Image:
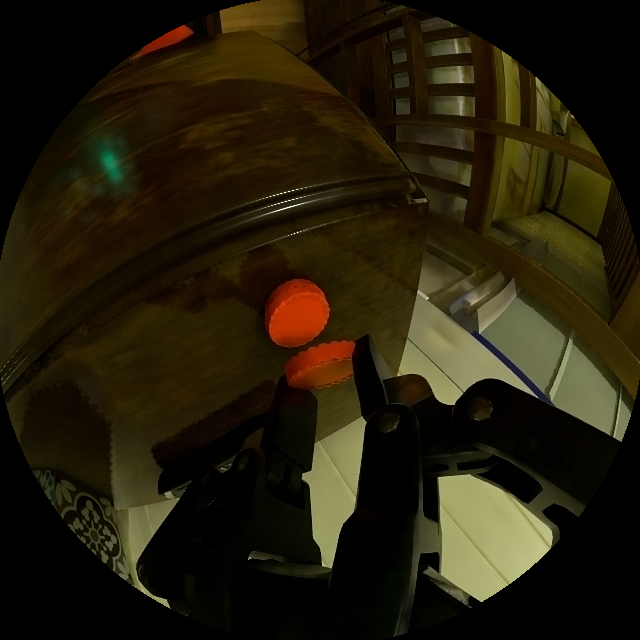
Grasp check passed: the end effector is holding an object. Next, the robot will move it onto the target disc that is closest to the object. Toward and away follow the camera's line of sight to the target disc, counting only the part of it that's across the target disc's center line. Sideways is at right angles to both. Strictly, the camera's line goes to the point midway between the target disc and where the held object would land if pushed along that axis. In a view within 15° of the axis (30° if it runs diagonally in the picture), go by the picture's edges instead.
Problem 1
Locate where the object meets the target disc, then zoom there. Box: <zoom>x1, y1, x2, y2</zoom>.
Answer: <zoom>230, 300, 410, 480</zoom>
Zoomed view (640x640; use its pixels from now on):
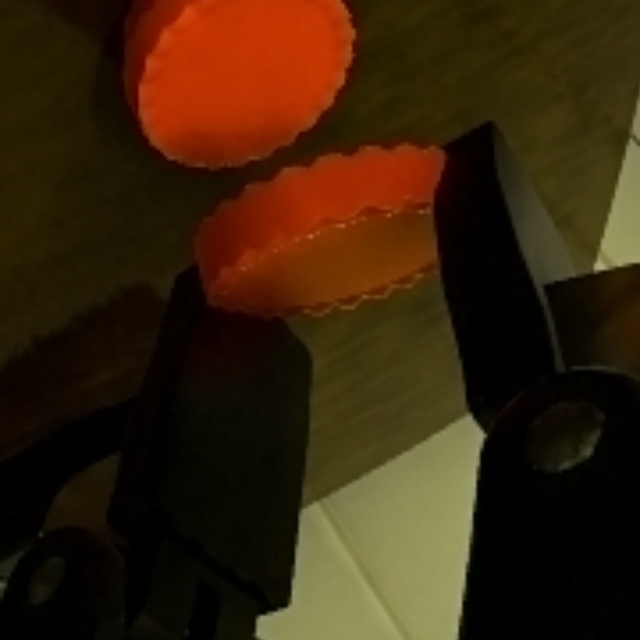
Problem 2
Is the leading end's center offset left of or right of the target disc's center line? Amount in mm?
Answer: left, 1.7 mm
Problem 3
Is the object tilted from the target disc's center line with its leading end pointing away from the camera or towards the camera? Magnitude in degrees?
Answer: towards, 11°
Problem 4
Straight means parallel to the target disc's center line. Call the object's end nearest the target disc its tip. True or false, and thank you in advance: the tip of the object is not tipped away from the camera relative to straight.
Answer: True
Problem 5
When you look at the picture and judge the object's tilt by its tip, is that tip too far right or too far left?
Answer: The tip is too far right.
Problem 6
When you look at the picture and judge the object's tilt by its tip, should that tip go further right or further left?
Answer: The tip should go further left.
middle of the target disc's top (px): (252, 79)
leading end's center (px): (332, 214)
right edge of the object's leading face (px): (466, 166)
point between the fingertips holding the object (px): (368, 257)
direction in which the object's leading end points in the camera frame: [-0.26, -0.81, 0.52]
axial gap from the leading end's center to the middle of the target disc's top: 25.0 mm
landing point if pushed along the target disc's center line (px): (240, 86)
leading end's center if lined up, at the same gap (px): (345, 206)
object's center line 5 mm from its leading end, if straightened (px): (355, 245)
